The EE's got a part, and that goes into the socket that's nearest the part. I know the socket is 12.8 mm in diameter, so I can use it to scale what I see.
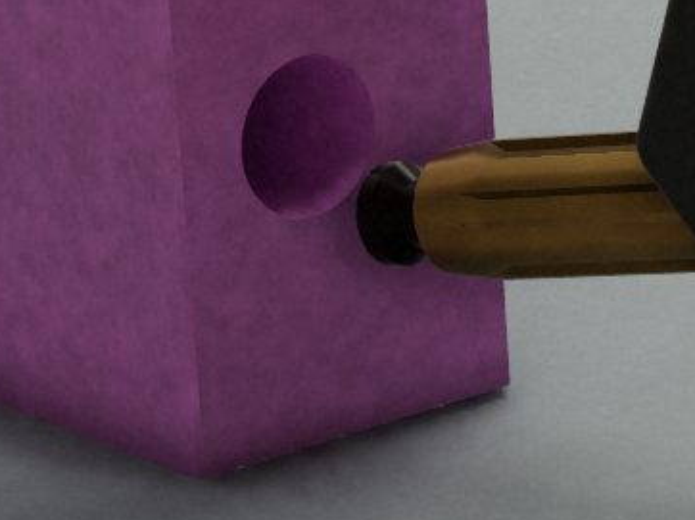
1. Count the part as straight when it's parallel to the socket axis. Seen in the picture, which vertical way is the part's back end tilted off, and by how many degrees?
Up, 14°
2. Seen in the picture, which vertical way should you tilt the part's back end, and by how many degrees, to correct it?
Down, 14°
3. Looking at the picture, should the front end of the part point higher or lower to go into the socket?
higher
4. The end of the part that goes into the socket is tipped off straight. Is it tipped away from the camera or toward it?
toward
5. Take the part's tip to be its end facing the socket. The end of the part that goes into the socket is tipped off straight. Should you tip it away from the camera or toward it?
away
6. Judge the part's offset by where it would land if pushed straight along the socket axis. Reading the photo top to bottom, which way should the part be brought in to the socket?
Toward the top
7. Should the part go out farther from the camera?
No
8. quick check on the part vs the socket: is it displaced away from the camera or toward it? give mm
away from the camera, 2.8 mm
